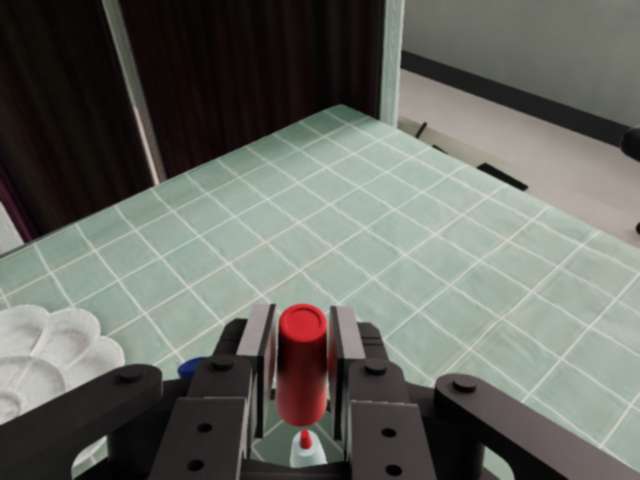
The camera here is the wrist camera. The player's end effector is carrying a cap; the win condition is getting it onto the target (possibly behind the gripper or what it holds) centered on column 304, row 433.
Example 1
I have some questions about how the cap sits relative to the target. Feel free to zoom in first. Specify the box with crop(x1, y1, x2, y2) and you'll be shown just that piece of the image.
crop(250, 320, 370, 440)
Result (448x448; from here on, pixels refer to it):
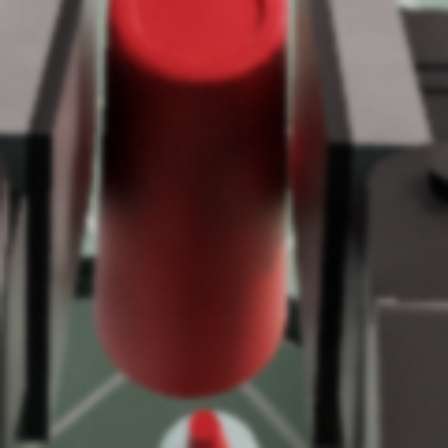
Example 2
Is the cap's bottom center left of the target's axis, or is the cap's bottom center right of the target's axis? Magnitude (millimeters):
Right, 0.1 mm
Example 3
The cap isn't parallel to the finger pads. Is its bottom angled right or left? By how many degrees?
0 degrees
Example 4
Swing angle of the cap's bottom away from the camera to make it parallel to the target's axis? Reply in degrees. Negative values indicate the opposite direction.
-3
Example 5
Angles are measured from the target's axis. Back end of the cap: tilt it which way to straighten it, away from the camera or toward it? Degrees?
Away from the camera, 3°
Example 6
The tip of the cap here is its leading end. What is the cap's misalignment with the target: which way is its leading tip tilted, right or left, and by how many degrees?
Left, 4 degrees
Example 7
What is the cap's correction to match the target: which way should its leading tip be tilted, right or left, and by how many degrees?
Right, 4 degrees
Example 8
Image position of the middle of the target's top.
(204, 424)
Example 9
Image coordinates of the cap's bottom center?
(190, 307)
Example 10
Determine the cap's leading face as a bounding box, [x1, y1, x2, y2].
[93, 222, 286, 399]
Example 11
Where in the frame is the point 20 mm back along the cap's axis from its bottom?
(193, 185)
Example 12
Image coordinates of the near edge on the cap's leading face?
(201, 399)
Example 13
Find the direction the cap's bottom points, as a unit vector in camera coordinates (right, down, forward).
[-0.04, 0.72, 0.69]
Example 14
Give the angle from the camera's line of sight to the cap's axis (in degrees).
29 degrees
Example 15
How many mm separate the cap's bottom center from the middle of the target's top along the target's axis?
21.1 mm
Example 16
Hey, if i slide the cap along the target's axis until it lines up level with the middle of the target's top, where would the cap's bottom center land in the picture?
(204, 424)
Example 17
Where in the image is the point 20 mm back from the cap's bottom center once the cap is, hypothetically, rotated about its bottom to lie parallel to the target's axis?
(174, 178)
